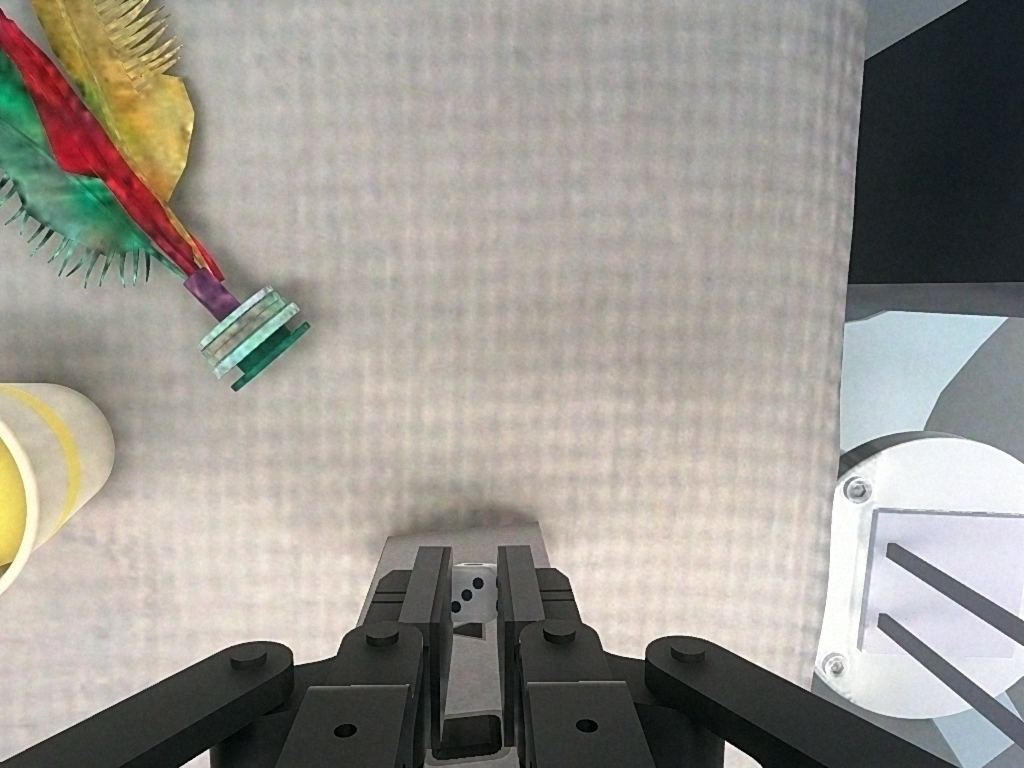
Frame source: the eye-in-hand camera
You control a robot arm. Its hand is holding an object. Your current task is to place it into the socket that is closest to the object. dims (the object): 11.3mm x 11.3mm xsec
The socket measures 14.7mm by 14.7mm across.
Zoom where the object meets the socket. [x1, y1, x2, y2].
[280, 468, 580, 768]
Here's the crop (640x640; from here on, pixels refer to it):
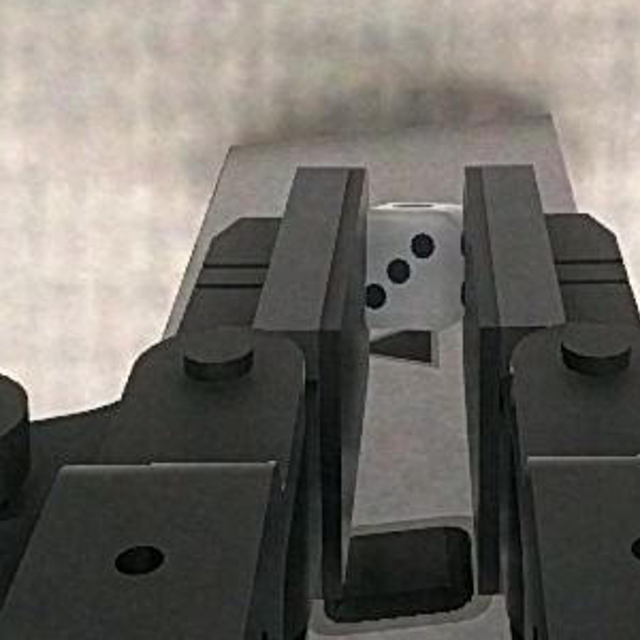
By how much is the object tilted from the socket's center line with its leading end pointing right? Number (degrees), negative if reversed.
-6.2
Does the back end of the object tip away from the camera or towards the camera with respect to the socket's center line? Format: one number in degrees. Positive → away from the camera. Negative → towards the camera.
16.2
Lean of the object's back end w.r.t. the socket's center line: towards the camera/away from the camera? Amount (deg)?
away, 16.2°
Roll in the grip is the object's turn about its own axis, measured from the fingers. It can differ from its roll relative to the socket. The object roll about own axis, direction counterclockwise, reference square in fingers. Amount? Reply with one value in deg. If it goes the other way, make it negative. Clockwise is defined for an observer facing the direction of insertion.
-13.7
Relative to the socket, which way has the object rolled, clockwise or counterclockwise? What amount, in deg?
clockwise, 13.5°
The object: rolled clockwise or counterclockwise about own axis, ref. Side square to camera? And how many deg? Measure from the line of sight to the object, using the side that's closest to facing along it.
clockwise, 14.4°
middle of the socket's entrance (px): (399, 572)
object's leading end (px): (413, 324)
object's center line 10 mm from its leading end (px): (413, 219)
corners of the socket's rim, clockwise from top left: (329, 538), (470, 522), (475, 609), (321, 626)
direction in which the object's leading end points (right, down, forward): [0.01, 0.99, -0.16]
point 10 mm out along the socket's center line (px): (389, 478)
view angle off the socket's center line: 58.0°
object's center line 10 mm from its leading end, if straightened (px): (403, 226)
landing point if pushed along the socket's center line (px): (437, 568)
